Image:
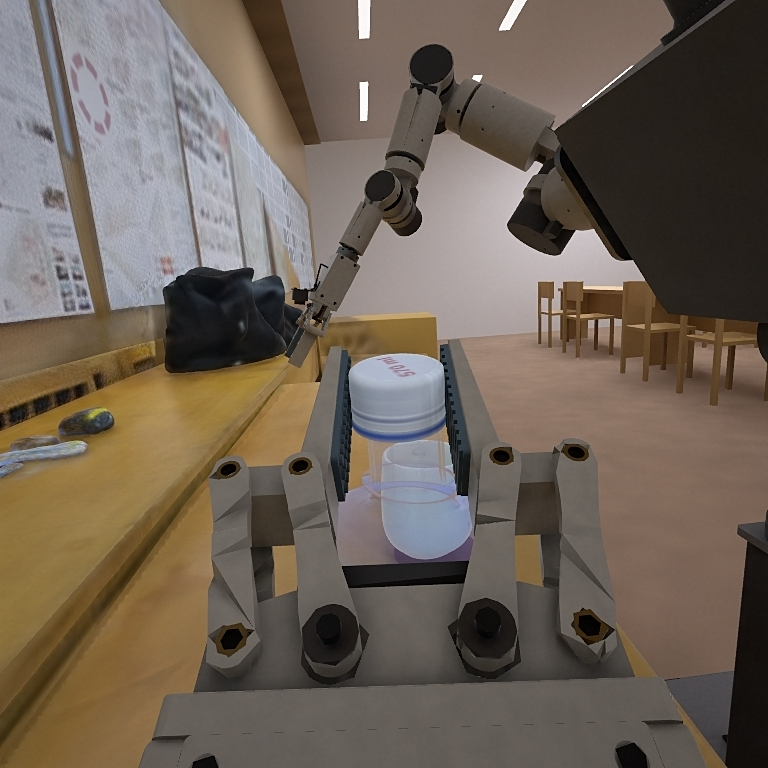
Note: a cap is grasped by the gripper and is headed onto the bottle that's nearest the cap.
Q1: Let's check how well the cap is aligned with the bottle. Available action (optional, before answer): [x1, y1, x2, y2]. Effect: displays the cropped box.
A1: [310, 330, 470, 490]
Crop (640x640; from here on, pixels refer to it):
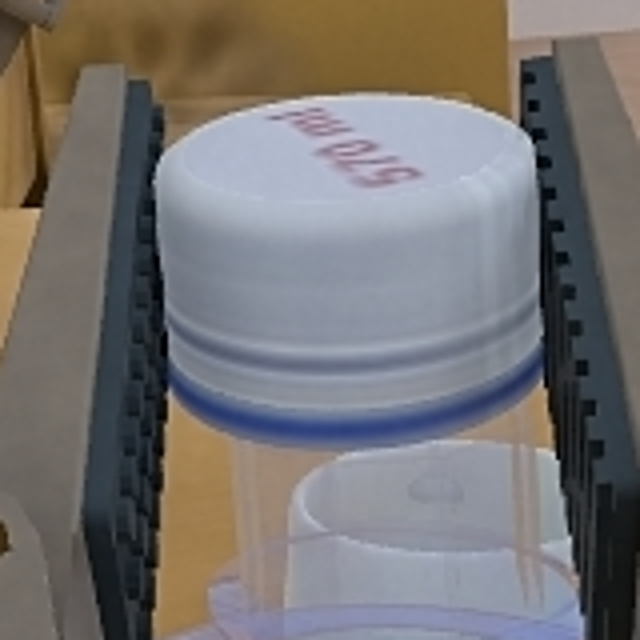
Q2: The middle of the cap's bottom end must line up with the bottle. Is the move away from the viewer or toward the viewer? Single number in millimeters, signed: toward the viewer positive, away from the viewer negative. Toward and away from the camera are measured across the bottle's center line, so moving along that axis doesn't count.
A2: 2.9
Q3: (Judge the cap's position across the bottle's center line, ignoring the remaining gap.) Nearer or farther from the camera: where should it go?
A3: nearer
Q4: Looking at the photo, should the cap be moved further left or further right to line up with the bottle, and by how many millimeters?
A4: Further right, 1.7 mm
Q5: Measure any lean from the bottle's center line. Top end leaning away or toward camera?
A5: toward
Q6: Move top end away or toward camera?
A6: away
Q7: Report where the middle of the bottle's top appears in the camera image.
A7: (378, 413)
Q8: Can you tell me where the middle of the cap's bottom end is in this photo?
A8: (356, 365)
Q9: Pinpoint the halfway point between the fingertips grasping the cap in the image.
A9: (344, 153)
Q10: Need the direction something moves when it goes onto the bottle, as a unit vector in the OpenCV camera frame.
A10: [0.07, 0.97, 0.21]
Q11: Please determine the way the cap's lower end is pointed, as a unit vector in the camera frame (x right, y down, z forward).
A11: [0.07, 0.94, 0.35]
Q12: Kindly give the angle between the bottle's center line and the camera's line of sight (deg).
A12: 72 degrees
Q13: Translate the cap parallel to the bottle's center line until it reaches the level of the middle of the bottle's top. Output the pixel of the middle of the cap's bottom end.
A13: (359, 404)
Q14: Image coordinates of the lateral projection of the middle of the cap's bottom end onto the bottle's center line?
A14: (376, 373)
